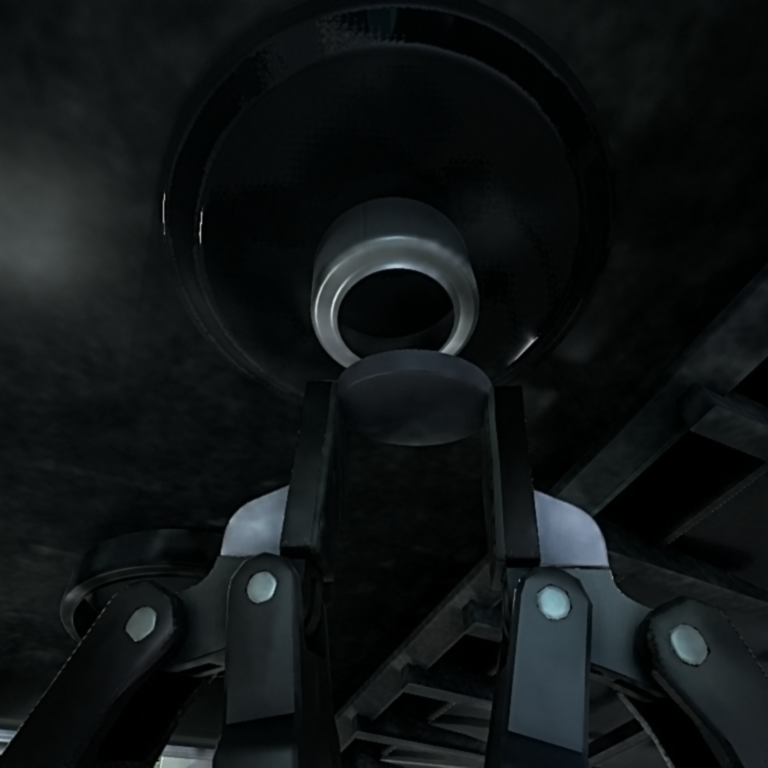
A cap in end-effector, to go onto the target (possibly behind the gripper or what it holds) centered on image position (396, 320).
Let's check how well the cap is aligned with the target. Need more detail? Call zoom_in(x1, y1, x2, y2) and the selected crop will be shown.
zoom_in(220, 190, 590, 560)
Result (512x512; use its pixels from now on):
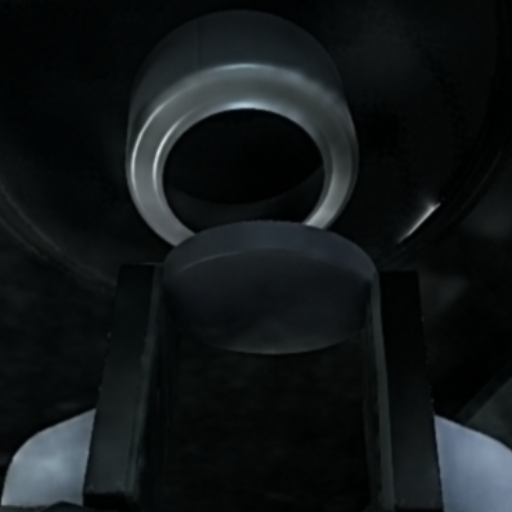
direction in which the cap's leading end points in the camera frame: [0.05, -0.86, 0.52]
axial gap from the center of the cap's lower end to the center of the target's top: 27.0 mm
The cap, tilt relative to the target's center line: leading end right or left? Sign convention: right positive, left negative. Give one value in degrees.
7
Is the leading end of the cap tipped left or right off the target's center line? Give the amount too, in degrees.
right, 7 deg
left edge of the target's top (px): (158, 191)
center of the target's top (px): (244, 180)
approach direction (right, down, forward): [-0.04, -0.63, 0.77]
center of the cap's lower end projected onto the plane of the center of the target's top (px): (255, 187)
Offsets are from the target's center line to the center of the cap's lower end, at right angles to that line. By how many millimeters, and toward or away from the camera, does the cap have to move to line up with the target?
1.9 mm toward the camera.
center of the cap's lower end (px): (267, 278)
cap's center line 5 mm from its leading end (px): (267, 306)
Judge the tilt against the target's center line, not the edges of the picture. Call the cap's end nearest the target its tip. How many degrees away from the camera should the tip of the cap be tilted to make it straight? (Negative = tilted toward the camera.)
19°
